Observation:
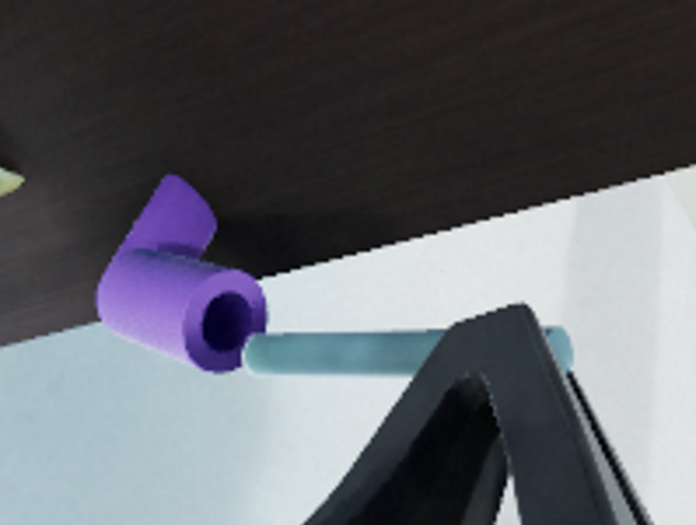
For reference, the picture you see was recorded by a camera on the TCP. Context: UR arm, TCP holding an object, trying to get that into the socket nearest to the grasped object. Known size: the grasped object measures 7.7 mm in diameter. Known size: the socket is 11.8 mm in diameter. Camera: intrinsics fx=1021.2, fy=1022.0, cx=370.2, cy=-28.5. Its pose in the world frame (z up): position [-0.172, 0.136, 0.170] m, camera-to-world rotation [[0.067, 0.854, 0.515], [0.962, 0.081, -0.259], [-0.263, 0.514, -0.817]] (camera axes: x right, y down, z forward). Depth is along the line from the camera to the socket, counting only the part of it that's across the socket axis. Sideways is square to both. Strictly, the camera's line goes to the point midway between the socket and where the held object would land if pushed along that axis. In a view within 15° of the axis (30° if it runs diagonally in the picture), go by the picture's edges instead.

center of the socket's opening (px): [226, 321]
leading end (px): [257, 354]
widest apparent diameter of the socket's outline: 63 px
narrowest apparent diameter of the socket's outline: 49 px
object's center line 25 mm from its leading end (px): [352, 354]
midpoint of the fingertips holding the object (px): [505, 334]
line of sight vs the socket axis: 33°
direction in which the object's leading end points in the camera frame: [-0.74, 0.24, 0.63]
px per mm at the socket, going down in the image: 5.3
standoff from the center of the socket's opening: 11 mm
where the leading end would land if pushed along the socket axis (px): [229, 344]
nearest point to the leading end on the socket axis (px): [255, 330]

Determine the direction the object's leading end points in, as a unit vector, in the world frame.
[0.48, -0.85, -0.20]

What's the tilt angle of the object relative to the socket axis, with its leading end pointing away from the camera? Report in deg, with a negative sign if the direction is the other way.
-6

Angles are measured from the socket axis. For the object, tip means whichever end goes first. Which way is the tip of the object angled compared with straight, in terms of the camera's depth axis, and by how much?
Toward the camera, 6°

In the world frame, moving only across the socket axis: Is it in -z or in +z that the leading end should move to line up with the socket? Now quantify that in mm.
2 mm -z

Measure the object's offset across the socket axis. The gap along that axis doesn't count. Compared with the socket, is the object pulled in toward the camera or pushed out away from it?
Pushed out

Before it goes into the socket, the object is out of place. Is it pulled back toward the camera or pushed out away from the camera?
Pushed out

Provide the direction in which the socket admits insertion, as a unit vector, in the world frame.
[0.44, -0.79, -0.42]

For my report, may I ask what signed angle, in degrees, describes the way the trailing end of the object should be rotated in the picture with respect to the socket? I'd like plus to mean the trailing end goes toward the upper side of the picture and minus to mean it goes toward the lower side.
-12°
